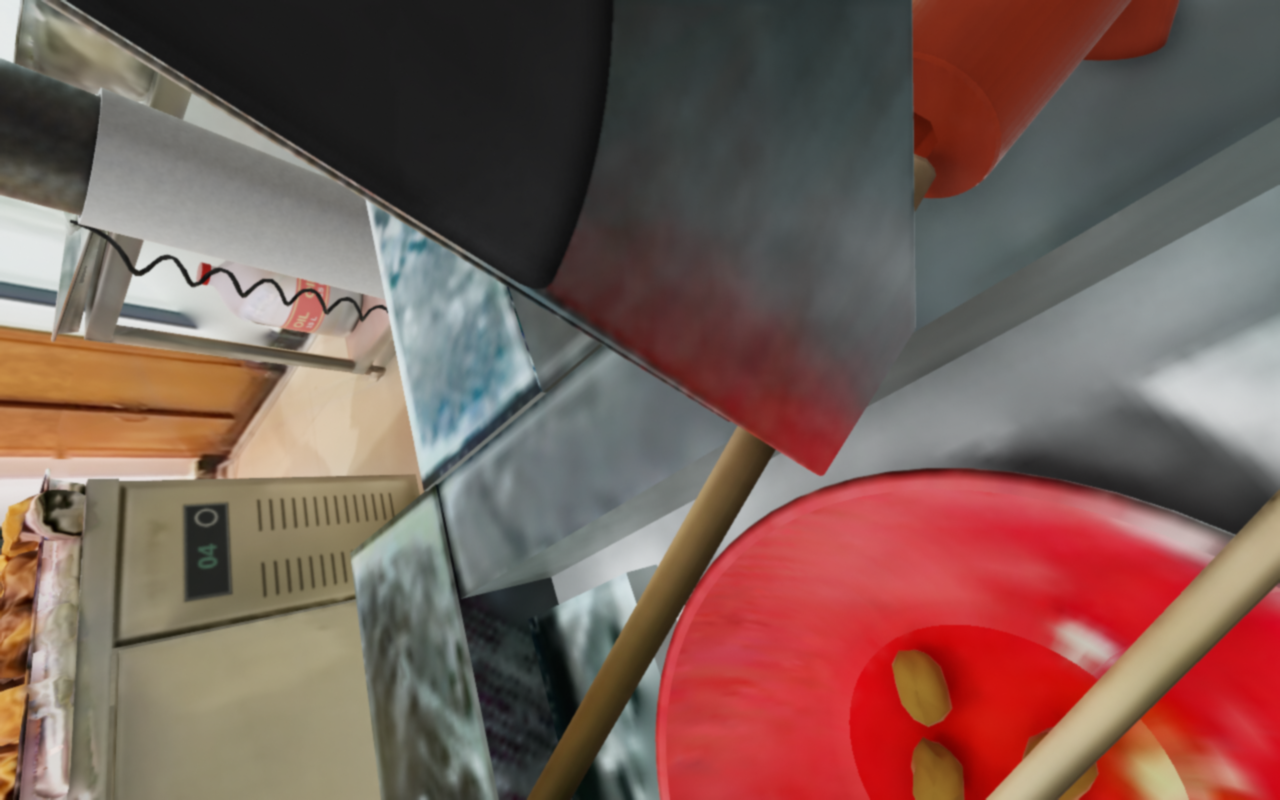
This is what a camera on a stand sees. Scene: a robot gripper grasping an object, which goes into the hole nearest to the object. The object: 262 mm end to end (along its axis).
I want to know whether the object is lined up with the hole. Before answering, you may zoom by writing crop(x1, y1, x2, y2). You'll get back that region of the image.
crop(830, 30, 1010, 210)
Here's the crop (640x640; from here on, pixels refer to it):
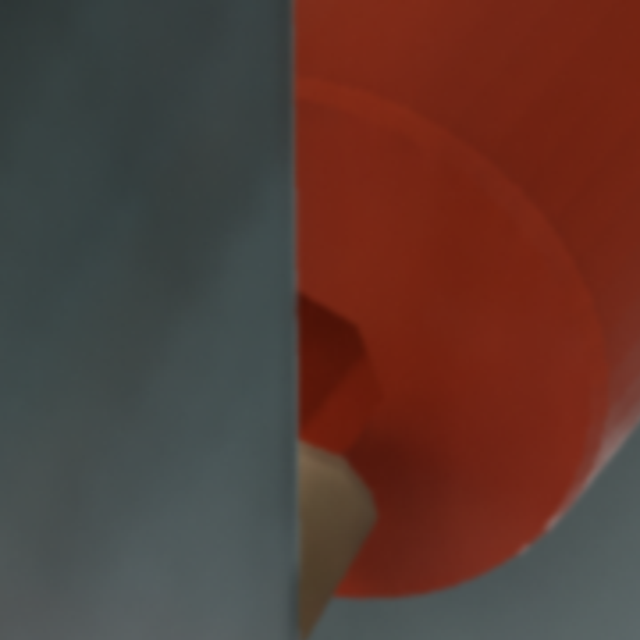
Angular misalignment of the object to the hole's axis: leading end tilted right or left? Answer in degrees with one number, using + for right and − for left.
-11
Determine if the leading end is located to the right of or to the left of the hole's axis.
Right
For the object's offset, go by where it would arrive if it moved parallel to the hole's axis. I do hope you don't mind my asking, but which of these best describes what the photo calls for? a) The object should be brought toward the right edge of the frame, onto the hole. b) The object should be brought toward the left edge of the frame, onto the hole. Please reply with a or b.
b
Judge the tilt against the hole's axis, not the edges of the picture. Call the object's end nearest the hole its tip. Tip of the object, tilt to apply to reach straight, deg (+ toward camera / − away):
-10°
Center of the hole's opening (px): (280, 373)
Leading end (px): (301, 470)
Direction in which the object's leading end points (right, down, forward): [0.47, -0.87, -0.12]
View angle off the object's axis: 63 deg
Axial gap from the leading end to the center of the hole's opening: 2.4 mm
